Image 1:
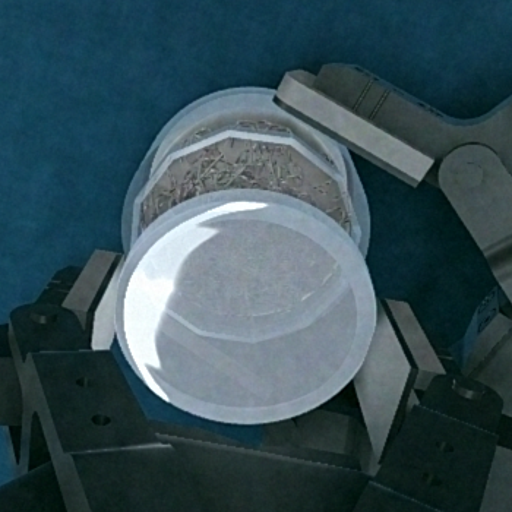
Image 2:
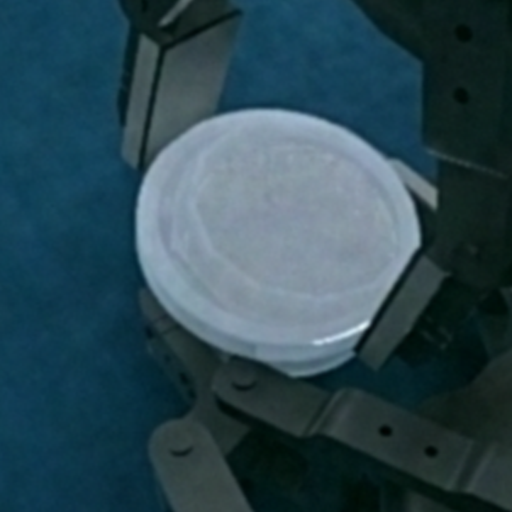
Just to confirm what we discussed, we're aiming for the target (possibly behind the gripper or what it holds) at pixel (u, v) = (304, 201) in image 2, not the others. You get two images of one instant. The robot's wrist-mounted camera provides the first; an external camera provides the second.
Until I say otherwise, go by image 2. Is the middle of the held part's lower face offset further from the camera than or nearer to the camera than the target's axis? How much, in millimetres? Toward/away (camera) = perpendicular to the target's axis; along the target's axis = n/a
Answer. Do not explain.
Nearer, 14 mm

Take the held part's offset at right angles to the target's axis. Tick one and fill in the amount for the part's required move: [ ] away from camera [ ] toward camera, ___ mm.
Away from camera, 14 mm
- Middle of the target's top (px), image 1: (242, 245)
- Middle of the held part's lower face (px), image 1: (242, 308)
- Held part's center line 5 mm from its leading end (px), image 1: (241, 319)
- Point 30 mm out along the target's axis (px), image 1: (237, 307)
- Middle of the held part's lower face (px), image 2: (276, 234)
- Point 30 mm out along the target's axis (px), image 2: (335, 113)
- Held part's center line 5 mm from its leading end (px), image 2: (280, 221)
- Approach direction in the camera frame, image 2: [-0.27, 0.44, 0.85]
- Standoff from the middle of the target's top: 4 mm
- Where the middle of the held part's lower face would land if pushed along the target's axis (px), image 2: (273, 244)
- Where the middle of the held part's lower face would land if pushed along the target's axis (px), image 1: (242, 300)
